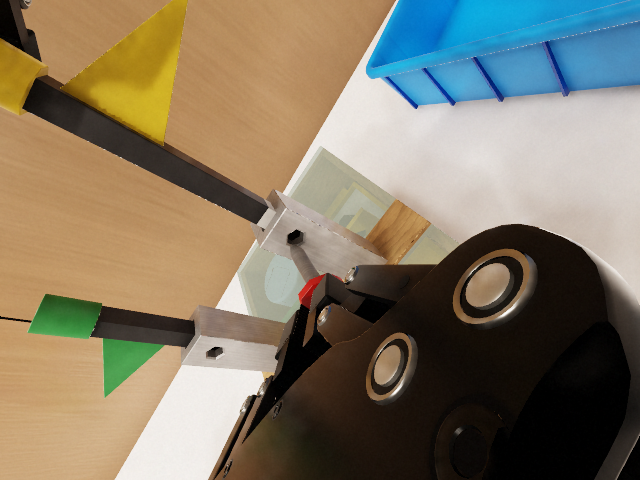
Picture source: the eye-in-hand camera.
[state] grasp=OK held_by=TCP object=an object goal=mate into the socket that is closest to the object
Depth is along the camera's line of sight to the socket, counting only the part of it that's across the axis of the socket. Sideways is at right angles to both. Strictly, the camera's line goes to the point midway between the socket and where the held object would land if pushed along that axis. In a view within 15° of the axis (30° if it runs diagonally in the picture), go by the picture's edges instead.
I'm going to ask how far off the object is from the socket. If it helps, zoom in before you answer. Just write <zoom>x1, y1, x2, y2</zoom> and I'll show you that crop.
<zoom>240, 200, 340, 300</zoom>
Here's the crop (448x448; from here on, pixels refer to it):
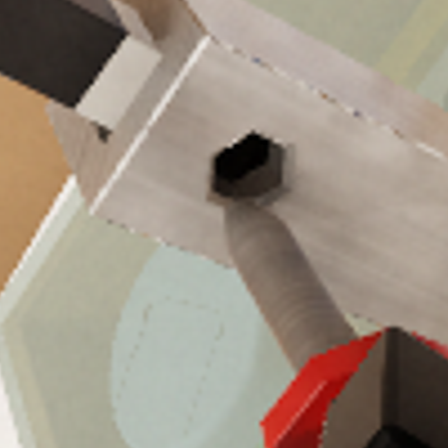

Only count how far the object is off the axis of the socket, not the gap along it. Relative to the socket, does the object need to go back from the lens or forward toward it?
Forward toward the lens, 1.6 mm.

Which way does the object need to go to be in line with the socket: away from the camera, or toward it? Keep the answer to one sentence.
It needs to go toward the camera.

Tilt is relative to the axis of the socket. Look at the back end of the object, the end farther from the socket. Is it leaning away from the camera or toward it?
Away

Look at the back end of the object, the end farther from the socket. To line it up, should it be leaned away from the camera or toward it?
Toward it

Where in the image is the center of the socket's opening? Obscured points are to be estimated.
(251,173)

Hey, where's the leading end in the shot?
(239,210)

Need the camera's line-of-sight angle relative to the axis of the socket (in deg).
38

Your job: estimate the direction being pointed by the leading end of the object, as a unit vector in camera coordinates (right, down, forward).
[-0.41, -0.56, 0.72]

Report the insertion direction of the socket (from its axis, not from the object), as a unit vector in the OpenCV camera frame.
[-0.39, -0.52, 0.76]

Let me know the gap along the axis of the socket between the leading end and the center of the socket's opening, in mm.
1.9

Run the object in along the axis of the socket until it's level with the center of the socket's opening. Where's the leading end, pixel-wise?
(233,200)
